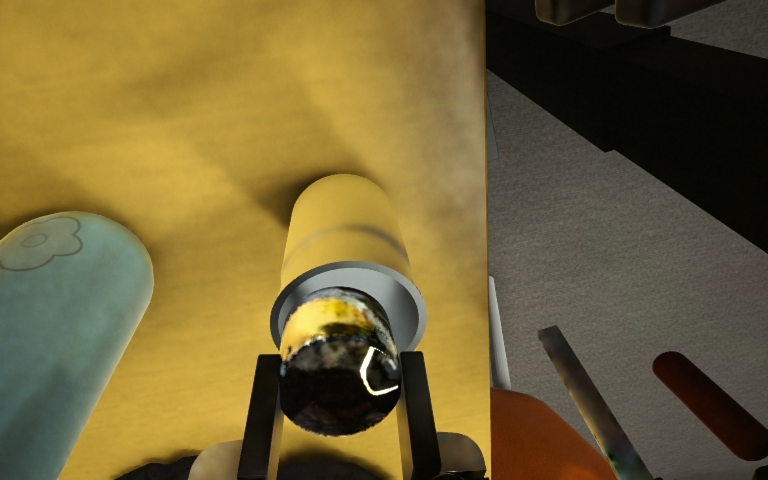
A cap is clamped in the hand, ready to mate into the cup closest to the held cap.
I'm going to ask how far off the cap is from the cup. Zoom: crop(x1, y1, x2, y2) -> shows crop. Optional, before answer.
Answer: crop(210, 110, 550, 450)
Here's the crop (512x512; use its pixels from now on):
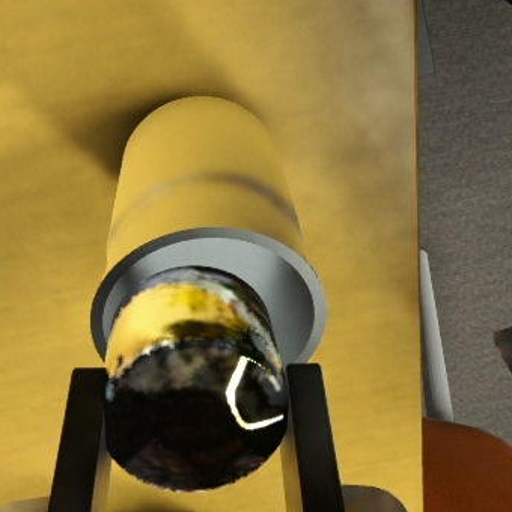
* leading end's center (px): (191, 335)
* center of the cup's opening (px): (210, 321)
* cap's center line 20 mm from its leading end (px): (195, 390)
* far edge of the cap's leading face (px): (194, 399)
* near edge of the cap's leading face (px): (187, 264)
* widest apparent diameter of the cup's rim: 211 px
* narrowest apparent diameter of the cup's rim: 158 px
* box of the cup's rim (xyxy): [103, 235, 313, 395]
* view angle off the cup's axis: 42 deg
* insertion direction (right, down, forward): [-0.10, -0.52, 0.85]
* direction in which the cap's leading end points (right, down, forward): [-0.13, -0.39, 0.91]
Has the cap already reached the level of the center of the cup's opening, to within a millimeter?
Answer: no
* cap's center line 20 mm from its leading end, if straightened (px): (192, 401)
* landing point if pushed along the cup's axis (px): (191, 313)
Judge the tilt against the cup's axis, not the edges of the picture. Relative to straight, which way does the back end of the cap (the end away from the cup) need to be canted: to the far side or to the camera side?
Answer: Far side
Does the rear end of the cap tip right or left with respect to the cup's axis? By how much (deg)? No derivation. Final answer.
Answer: 2 deg right
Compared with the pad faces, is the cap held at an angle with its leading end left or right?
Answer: left
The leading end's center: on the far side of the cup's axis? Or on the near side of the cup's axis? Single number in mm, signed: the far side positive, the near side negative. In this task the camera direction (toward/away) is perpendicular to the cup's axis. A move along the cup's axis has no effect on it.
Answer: -3
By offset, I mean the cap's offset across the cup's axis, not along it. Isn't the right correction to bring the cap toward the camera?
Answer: No
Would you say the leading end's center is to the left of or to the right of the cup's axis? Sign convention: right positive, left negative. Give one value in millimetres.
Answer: -5
